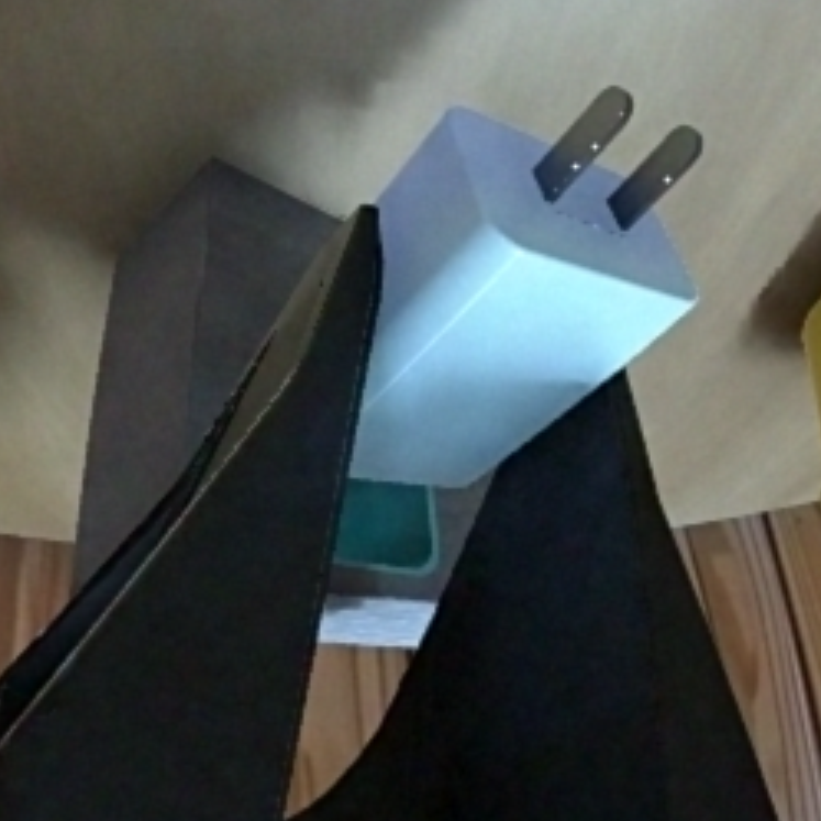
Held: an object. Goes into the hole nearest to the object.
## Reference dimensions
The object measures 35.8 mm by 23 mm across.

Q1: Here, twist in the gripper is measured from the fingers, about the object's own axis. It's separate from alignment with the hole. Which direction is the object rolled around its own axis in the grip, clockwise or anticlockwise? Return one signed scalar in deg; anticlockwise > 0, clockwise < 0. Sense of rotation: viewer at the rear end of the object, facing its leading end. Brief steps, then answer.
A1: Across its leading end, its midline runs from [358, 352] to [383, 482]
Square in the fingers, that would run from [373, 357] to [367, 478]
So it's rolled about 14° anticlockwise
So: 14

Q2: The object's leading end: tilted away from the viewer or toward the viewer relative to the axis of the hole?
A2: Away

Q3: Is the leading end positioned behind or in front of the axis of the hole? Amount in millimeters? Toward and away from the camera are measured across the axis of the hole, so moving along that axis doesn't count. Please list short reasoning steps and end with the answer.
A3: Leading end at [370, 414], hole at [345, 485]
Gap along the axis ≈ 25.4 mm
Pushed straight in, it lands at [274, 464]
Its miss has a component of 54.0 px toward the viewer
Scale that way ≈ 4.2 px/mm
Offset = 54.0 / 4.2 = 12.9 mm
So: 12.9 mm in front

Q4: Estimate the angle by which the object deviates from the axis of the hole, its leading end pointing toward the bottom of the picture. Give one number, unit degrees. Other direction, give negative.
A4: 10

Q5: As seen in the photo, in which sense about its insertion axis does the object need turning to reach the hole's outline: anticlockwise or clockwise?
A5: clockwise

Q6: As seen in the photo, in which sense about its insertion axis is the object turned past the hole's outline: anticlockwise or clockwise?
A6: anticlockwise

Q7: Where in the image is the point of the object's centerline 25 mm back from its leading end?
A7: [469, 319]

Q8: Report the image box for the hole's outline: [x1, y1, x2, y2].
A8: [247, 386, 434, 571]

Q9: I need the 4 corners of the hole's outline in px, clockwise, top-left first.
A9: [250, 386], [421, 438], [434, 571], [247, 542]

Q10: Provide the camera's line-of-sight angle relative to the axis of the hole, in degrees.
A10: 43

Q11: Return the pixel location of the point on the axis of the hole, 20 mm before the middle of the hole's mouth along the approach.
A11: [421, 450]

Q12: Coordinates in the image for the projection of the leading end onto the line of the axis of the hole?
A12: [444, 439]

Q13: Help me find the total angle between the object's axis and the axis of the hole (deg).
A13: 11
